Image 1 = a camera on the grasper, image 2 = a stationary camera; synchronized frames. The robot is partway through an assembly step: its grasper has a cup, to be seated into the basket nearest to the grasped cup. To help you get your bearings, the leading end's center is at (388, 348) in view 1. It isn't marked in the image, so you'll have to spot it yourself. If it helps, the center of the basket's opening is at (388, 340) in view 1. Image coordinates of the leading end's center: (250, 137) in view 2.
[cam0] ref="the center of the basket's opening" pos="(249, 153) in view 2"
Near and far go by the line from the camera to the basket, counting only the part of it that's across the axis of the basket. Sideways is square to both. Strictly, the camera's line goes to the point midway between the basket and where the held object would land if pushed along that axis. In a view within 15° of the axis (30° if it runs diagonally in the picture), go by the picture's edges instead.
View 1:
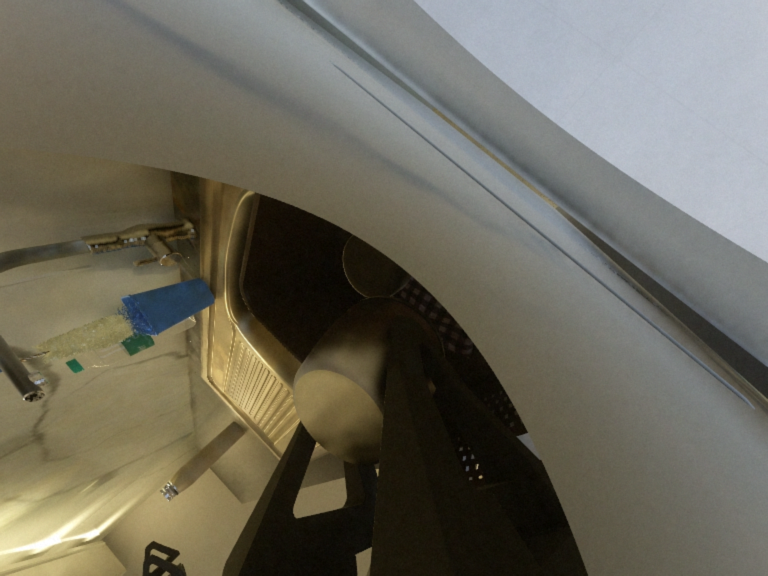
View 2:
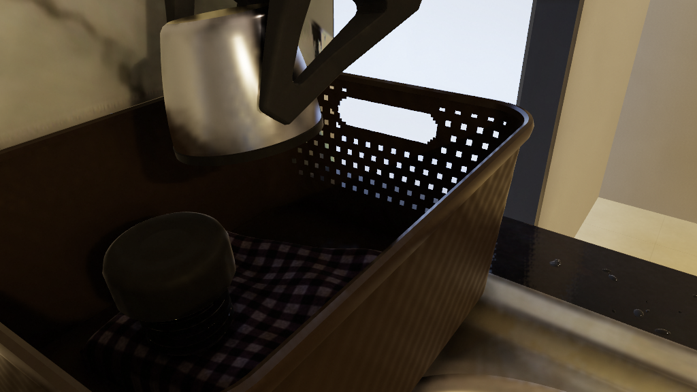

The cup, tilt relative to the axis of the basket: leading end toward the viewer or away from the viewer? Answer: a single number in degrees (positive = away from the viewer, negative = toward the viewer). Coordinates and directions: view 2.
-6
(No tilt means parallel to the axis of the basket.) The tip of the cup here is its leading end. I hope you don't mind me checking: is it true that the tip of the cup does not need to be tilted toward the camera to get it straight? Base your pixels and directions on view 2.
Yes
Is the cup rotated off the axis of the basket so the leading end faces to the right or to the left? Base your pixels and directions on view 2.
Right
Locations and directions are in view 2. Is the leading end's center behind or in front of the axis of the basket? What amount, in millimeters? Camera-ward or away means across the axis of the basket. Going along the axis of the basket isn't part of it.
Behind, 2.8 mm
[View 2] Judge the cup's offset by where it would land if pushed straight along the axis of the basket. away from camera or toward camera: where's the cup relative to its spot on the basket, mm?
away from camera, 2.8 mm
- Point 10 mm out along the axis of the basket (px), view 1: (380, 350)
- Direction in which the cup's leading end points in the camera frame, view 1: [0.39, -0.28, 0.88]
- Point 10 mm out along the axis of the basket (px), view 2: (247, 131)
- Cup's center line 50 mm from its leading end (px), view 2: (222, 20)
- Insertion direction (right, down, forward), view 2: [0.00, 0.87, 0.49]
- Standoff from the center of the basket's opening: 6.0 mm
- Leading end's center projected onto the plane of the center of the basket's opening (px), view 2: (251, 150)
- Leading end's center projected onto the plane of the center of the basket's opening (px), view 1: (392, 341)
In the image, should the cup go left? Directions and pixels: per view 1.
Yes
